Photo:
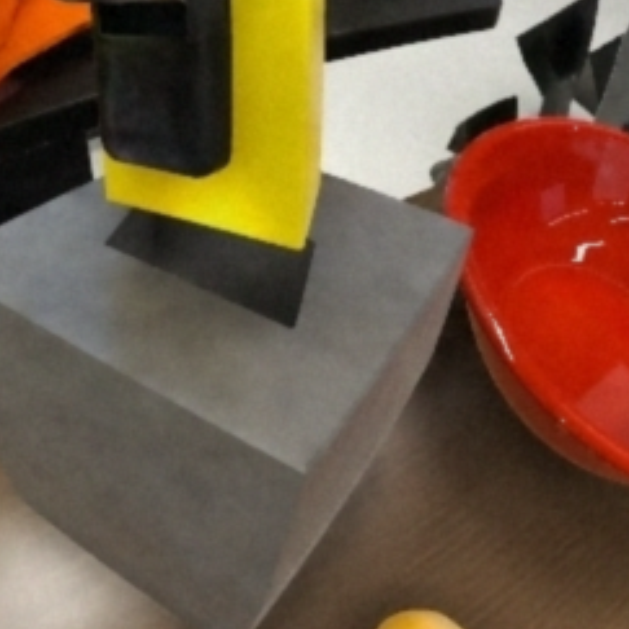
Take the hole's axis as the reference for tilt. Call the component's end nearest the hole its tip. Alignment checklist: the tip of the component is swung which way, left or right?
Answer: right
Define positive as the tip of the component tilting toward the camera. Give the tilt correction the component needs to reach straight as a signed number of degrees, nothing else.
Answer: -4
